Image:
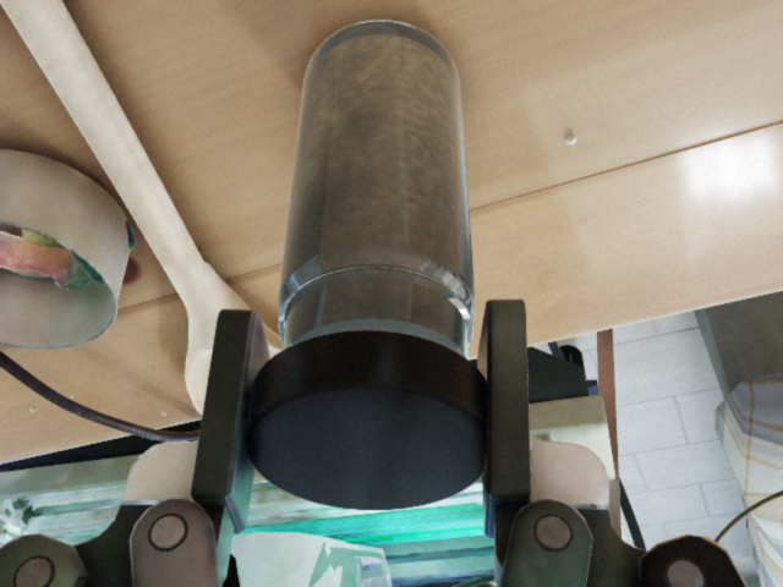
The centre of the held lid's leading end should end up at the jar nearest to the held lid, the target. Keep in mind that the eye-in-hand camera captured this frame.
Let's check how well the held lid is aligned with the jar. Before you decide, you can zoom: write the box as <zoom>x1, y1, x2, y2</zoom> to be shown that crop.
<zoom>190, 167, 610, 587</zoom>
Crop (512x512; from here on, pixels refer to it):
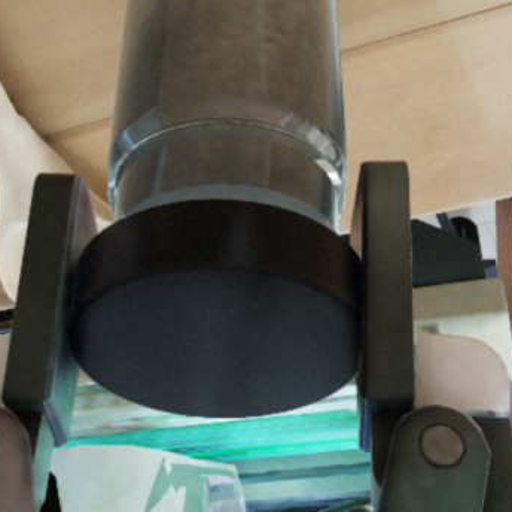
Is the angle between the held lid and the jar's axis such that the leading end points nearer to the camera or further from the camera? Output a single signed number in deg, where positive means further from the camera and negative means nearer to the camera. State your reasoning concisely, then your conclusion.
If it were straight, the held lid would be seen about 60° from end-on
It's seen about 57° from end-on
Its tail end leans 60 - 57 = 3° nearer to the camera, so its leading end points further from the camera
Answer: 3
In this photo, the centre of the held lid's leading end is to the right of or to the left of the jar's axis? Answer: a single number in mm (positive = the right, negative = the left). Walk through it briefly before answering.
Leading end at [221, 287], jar at [225, 250]
Gap along the axis ≈ 7.8 mm
Pushed straight on, it lands at [222, 242]
Its miss has a component of 3.3 px to the left
Scale that way ≈ 6.45 px/mm
Offset = 3.3 / 6.45 = 0.5 mm
Answer: -0.5
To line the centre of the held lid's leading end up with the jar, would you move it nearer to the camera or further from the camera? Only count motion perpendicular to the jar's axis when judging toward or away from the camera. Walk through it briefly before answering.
Leading end at [221, 287], jar at [225, 250]
Gap along the axis ≈ 7.8 mm
Pushed straight on, it lands at [222, 242]
Its miss has a component of 8.1 px nearer to the camera
Scale that way ≈ 3.44 px/mm
Offset = 8.1 / 3.44 = 2.4 mm
Answer: further
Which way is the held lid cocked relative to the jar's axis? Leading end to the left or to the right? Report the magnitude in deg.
0 deg
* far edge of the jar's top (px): [223, 306]
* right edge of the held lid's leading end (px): [366, 291]
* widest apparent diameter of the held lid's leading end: 292 px
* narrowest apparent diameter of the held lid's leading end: 162 px
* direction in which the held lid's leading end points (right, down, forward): [0.01, -0.76, 0.65]
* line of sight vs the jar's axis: 58 deg
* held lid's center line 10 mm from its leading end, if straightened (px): [219, 348]
